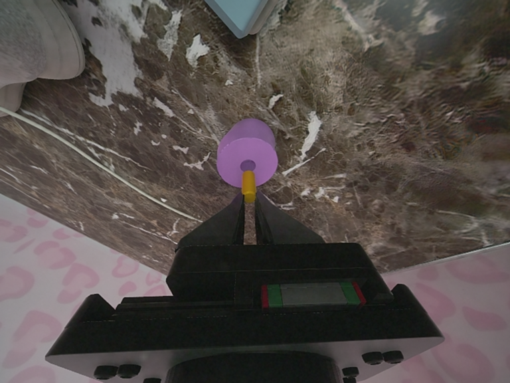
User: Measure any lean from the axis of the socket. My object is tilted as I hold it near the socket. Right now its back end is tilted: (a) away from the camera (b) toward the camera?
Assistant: b
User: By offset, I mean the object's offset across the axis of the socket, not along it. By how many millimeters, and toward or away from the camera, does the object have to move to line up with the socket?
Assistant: 4.2 mm toward the camera.
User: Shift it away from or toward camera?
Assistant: Toward
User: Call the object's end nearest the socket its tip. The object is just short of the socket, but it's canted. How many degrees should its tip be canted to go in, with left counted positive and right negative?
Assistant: +3.9°
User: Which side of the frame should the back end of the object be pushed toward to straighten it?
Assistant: Right
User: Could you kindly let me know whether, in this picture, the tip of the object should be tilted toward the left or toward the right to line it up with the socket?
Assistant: The tip should be tilted toward the left.
